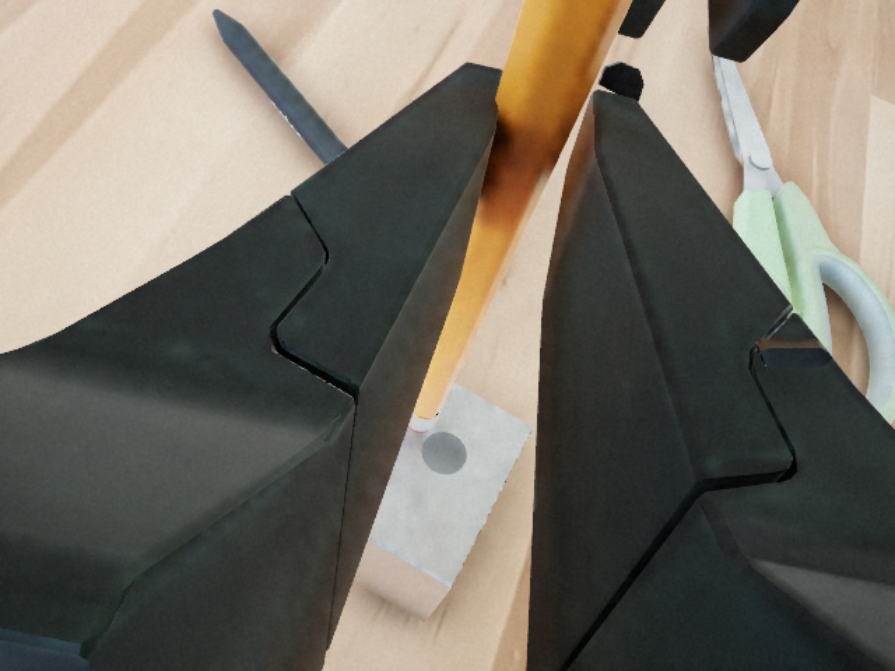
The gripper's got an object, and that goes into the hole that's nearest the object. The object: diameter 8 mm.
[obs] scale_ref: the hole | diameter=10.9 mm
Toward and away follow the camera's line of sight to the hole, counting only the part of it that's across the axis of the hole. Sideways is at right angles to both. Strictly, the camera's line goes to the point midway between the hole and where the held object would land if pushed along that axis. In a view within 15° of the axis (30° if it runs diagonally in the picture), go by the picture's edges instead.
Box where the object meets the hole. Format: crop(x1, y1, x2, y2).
crop(310, 330, 530, 550)
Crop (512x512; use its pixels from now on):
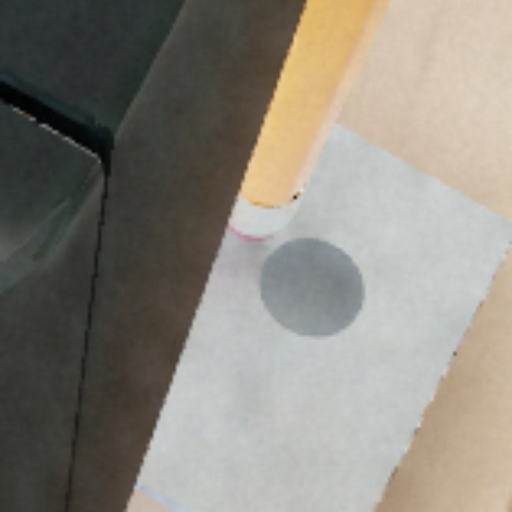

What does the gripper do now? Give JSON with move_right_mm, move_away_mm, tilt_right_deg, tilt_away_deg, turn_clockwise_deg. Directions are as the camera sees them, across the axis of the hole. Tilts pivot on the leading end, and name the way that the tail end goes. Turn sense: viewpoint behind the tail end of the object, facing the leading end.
{"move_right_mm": 8.7, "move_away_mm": -3.4, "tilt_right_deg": 0, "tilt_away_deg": 15, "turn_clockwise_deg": 0}
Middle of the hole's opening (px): [312, 287]
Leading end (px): [253, 210]
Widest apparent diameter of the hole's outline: 108 px
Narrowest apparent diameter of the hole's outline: 97 px
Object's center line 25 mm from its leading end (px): [276, 150]
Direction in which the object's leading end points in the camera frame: [-0.11, 0.31, 0.94]
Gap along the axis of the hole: 0.0033 m
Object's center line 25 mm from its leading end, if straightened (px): [302, 90]
